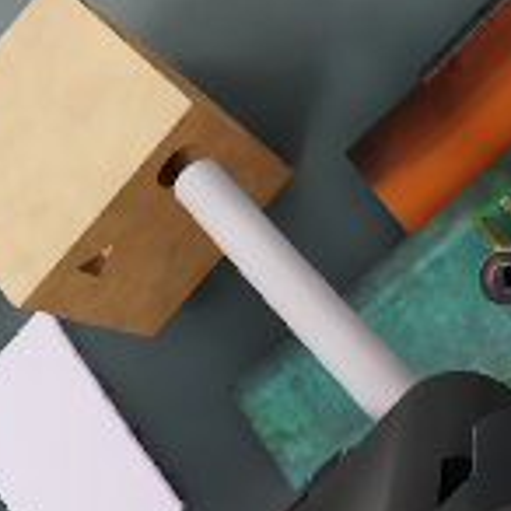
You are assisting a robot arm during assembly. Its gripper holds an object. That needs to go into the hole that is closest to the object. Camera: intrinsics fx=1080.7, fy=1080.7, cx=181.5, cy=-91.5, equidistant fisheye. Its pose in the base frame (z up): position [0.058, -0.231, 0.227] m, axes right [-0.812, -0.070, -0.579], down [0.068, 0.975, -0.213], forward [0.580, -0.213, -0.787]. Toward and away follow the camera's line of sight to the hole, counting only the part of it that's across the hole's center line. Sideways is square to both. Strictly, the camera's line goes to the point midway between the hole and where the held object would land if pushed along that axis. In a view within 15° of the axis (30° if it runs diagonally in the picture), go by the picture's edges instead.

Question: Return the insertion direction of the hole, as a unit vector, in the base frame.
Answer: [0.84, -0.55, 0.00]

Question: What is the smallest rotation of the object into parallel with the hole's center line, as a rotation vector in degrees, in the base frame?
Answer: [-2, -3, 4]
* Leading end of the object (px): (193, 176)
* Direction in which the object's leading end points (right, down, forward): [-0.56, -0.51, 0.64]
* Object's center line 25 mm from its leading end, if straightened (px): (284, 259)

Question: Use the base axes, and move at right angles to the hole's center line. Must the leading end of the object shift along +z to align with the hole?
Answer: No
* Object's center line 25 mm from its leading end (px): (274, 266)
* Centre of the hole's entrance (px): (179, 166)

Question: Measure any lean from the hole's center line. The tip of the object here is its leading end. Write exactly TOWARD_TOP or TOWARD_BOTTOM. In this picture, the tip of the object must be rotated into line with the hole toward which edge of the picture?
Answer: TOWARD_BOTTOM

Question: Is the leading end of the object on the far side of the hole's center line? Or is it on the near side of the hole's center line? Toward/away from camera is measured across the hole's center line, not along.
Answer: Near side

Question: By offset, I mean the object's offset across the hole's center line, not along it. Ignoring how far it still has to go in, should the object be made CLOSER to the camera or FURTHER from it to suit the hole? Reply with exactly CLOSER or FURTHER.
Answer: FURTHER
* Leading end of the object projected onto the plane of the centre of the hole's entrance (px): (166, 150)
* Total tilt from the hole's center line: 6 deg
